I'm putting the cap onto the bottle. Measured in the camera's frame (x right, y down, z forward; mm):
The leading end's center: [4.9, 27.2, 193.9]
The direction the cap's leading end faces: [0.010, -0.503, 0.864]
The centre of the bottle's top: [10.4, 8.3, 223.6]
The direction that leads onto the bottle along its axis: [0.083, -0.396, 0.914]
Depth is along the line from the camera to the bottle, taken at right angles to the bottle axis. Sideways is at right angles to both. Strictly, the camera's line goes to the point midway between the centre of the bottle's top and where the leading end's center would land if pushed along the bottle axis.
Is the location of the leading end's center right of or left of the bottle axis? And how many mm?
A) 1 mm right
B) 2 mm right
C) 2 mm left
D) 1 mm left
C

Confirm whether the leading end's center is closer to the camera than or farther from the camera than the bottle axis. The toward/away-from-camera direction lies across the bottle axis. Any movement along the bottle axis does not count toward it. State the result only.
Farther

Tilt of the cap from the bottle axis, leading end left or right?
Left

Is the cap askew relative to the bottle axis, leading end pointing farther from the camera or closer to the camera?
Closer
